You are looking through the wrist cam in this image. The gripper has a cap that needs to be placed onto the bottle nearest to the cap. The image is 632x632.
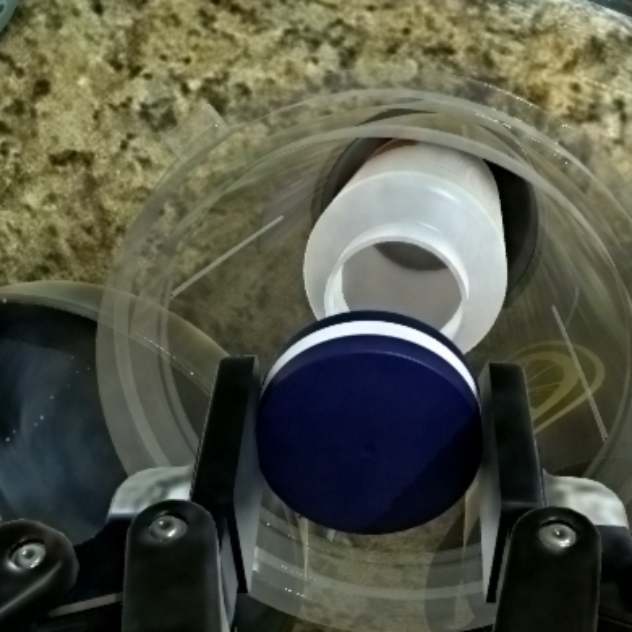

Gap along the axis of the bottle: 0.0344 m
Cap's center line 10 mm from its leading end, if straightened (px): (362, 434)
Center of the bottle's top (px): (395, 305)
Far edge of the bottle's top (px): (376, 368)

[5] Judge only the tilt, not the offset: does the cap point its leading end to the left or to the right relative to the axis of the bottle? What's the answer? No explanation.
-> Left
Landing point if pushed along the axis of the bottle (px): (390, 336)
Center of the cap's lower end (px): (370, 407)
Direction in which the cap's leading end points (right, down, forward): [0.05, -0.53, 0.85]
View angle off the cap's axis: 33°

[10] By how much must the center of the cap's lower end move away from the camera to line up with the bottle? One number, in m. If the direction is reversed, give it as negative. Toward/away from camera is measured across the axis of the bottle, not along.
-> -0.0074

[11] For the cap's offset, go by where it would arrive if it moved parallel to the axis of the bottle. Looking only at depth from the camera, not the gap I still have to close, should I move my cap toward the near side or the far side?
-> Toward the near side.
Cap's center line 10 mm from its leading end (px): (368, 439)

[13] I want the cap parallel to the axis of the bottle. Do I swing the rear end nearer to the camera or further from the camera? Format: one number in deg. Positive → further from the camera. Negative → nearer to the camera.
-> -4
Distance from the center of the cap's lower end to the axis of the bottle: 0.0074 m
